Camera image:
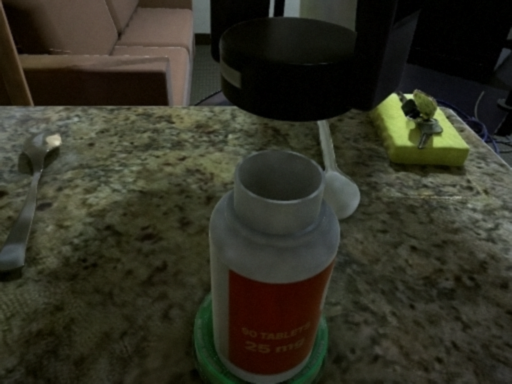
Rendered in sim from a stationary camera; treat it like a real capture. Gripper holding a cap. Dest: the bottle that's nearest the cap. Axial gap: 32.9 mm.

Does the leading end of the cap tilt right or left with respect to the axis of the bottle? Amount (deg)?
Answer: right, 1 degree

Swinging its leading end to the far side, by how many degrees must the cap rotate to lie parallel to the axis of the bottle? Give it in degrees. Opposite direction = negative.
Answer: -1

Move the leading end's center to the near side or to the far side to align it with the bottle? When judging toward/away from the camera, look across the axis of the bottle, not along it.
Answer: far side

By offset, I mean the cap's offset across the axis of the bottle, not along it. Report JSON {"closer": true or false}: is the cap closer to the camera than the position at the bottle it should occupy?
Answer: {"closer": true}

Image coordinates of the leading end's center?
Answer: (290, 88)

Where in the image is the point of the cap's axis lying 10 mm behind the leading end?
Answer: (293, 53)

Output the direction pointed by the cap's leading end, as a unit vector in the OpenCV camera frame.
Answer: [-0.03, 0.77, 0.64]

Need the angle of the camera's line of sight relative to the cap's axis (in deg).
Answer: 65 degrees

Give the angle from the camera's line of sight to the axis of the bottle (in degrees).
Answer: 54 degrees

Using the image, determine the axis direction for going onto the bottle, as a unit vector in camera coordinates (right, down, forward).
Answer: [-0.05, 0.78, 0.63]

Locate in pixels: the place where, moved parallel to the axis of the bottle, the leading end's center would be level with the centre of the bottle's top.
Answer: (280, 179)
